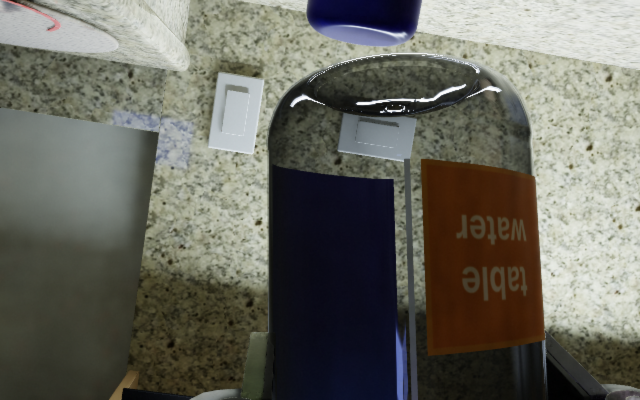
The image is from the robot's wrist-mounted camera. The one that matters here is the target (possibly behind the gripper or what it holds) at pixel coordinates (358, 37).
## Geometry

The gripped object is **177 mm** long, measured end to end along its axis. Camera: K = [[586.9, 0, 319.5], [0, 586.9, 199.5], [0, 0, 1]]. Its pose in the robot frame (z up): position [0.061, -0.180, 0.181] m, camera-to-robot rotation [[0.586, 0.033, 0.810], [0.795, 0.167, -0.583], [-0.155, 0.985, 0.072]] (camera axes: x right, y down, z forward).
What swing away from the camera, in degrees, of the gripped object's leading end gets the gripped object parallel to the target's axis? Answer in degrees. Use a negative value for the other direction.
-11
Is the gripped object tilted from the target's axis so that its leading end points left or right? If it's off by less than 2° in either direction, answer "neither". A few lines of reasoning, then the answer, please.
Leading end at (394, 86)
50 mm back along its center line: (399, 270)
If it were straight, that would be at (365, 265)
The difference has a component of 32.6 px right
At about 3.72 px/mm, that's 32.6 / 3.72 = 8.8 mm
Its back end leans asin(8.8 / 50) = 10° that way, so its leading end points left
Answer: Left
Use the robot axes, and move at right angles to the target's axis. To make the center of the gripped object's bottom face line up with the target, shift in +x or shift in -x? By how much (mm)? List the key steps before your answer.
Move right ≈ -11.8 mm, along [0.54, 0.84, 0.00]
Move away from the camera ≈ 1.2 mm, along [0.84, -0.54, 0.00]
x: -11.8 × 0.54 + 1.2 × 0.84 = -5.4 mm
Answer: 5.4 mm -x
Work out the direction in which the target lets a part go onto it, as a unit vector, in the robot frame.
[0.00, 0.00, -1.00]
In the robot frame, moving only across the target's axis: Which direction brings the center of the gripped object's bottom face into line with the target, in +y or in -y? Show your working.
Move right ≈ -11.8 mm, along [0.54, 0.84, 0.00]
Move away from the camera ≈ 1.2 mm, along [0.84, -0.54, 0.00]
y: -11.8 × 0.84 + 1.2 × -0.54 = -10.6 mm
Answer: -y
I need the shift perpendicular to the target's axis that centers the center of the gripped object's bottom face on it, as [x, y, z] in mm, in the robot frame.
[-5.3, -10.7, 0.0]
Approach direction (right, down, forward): [0.15, -0.99, -0.07]
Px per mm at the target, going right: 3.6
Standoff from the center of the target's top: 11.8 mm
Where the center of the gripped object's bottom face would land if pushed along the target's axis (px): (401, 42)
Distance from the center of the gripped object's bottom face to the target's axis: 11.9 mm
